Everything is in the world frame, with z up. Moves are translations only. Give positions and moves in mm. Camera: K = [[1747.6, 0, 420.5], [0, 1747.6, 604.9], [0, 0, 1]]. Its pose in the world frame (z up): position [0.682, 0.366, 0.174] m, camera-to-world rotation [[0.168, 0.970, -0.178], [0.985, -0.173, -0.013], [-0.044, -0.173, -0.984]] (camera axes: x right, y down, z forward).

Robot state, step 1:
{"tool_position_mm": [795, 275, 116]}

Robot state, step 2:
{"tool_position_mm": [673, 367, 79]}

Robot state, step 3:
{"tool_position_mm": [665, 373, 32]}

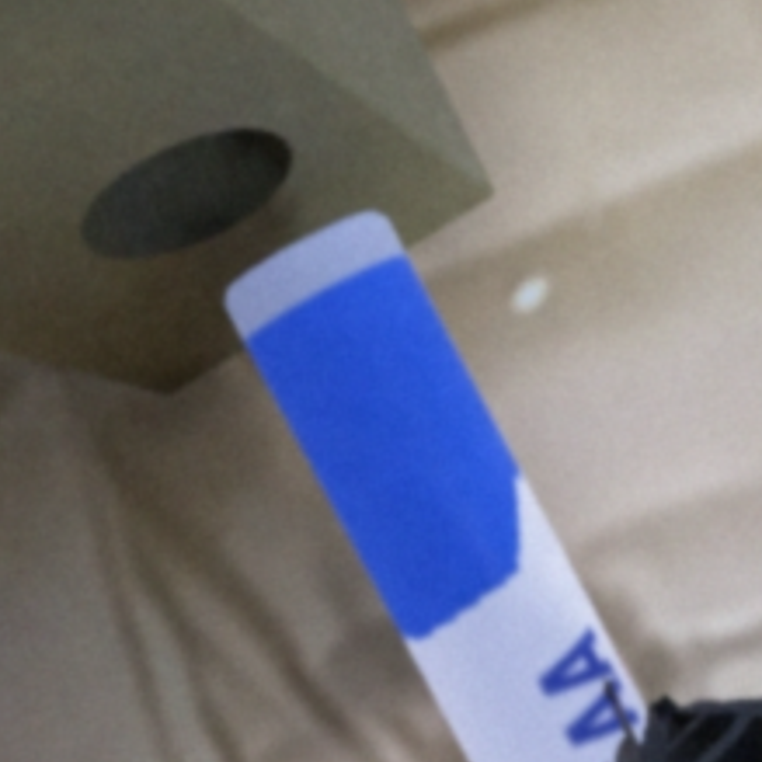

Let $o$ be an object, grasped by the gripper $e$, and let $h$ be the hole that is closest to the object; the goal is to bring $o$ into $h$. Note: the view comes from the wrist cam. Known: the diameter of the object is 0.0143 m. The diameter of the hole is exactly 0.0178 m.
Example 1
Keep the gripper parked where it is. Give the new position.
[665, 373, 32]
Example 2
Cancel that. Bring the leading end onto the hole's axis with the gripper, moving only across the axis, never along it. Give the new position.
[667, 367, 32]
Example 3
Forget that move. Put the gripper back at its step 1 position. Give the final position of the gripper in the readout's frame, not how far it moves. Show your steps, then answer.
Now at [665, 373, 32]
Move by [130, -98, 84]
x: 665 + 130 = 795
y: 373 - 98 = 275
z: 32 + 84 = 116
Final answer: [795, 275, 116]
